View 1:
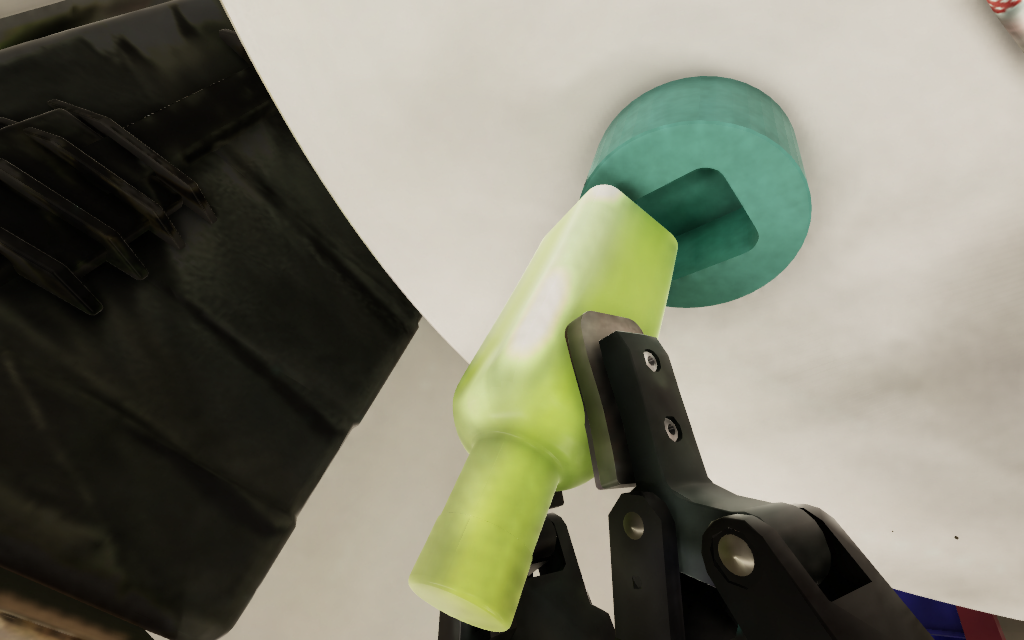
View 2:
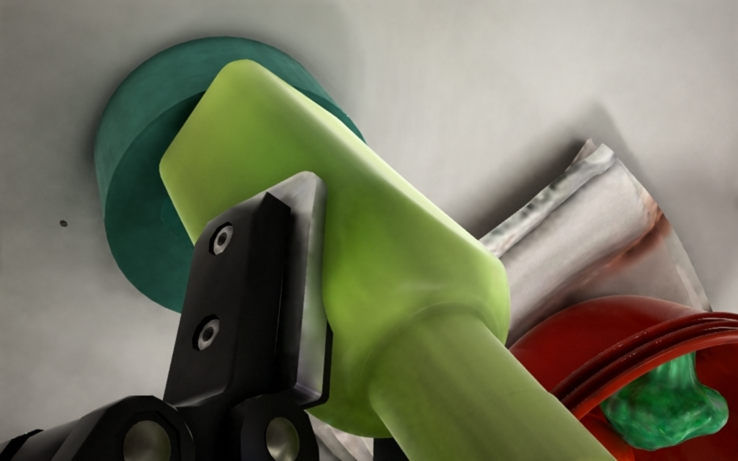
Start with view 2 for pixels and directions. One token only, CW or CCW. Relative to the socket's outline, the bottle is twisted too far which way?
CCW

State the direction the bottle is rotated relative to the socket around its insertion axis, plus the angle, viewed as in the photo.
counterclockwise, 15.7°

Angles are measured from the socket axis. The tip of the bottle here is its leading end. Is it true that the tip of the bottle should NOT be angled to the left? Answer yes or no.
yes

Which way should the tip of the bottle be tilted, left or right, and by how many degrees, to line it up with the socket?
Right, 3.4 degrees

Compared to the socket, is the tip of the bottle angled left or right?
Left.

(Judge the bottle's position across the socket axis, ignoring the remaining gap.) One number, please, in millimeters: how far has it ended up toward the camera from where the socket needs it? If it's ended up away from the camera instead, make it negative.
+24 mm

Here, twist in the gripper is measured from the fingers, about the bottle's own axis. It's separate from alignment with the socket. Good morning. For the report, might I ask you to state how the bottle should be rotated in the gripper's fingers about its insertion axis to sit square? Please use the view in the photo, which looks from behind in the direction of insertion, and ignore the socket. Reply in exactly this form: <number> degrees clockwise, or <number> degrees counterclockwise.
4.2 degrees clockwise

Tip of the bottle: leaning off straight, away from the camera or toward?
Away

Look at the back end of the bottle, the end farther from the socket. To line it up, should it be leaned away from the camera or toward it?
Away
